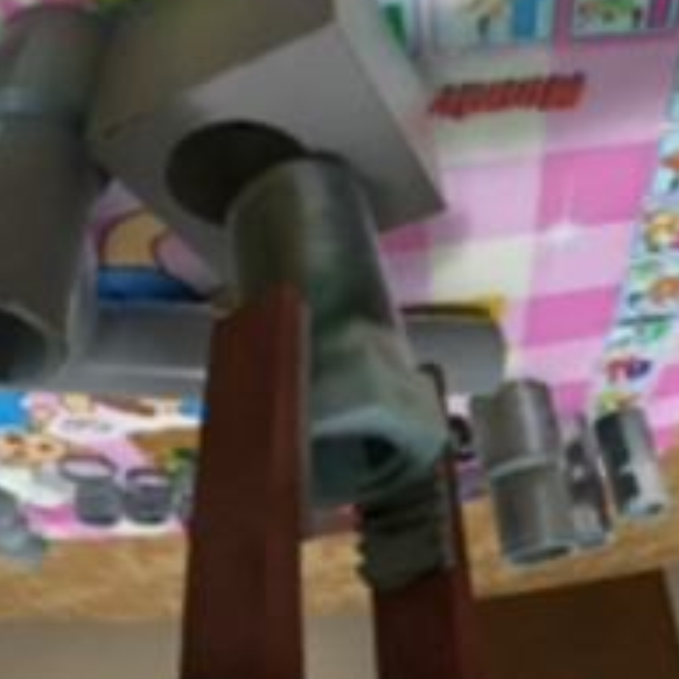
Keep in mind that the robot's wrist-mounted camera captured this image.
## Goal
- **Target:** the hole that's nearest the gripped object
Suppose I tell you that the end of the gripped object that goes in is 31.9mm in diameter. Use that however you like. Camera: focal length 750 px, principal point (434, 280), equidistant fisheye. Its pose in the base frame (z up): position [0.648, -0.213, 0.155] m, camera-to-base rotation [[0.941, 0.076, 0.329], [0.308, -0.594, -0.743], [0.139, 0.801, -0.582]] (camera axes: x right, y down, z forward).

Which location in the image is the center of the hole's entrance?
(240, 177)

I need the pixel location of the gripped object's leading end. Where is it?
(296, 215)

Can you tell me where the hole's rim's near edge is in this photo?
(238, 120)

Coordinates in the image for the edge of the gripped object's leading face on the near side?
(298, 160)

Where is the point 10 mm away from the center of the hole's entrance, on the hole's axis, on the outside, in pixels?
(238, 210)

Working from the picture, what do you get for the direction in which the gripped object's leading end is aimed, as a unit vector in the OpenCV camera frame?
[-0.25, -0.73, 0.64]

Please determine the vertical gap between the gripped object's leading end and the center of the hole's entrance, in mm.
7 mm

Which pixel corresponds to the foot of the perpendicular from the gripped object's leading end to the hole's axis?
(239, 201)

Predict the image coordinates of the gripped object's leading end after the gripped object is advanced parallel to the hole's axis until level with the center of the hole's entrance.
(296, 192)

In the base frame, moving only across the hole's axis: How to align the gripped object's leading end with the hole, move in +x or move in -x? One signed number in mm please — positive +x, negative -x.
-14

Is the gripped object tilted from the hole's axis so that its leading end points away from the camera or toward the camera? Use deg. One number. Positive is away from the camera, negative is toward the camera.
6

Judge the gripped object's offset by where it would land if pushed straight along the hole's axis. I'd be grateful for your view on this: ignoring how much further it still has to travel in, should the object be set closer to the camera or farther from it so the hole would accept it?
closer

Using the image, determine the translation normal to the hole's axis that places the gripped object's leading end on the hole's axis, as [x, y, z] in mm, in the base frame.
[-13.6, 3.0, 0.0]

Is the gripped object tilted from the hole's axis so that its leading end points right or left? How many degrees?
Left, 6°

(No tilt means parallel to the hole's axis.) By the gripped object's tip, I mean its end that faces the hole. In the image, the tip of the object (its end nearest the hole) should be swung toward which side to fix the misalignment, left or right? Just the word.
right

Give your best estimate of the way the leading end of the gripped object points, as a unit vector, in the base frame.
[-0.08, -0.12, -0.99]

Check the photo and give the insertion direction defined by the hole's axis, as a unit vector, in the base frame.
[0.00, 0.00, -1.00]
